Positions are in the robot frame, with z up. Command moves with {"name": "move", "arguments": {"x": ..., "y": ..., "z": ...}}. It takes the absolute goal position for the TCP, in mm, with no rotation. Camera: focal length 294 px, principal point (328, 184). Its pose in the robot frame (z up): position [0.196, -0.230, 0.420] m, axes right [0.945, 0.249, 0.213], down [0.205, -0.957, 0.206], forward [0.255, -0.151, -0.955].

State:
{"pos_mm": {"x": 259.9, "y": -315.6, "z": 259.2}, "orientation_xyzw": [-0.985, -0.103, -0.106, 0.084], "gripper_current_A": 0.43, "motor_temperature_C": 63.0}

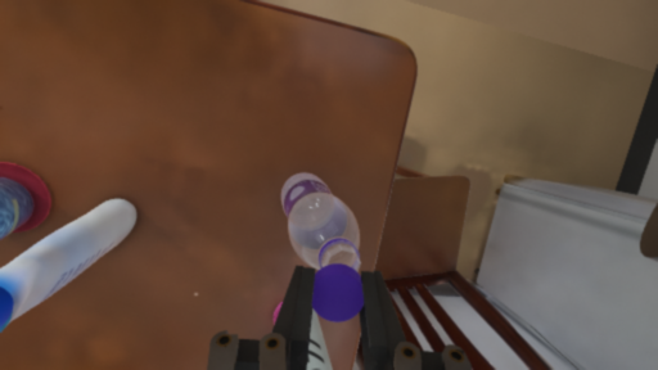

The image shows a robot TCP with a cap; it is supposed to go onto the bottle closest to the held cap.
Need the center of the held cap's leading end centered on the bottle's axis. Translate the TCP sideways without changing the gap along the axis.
{"name": "move", "arguments": {"x": 271.7, "y": -314.5, "z": 259.2}}

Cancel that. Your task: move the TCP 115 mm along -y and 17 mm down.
{"name": "move", "arguments": {"x": 259.9, "y": -430.6, "z": 242.2}}
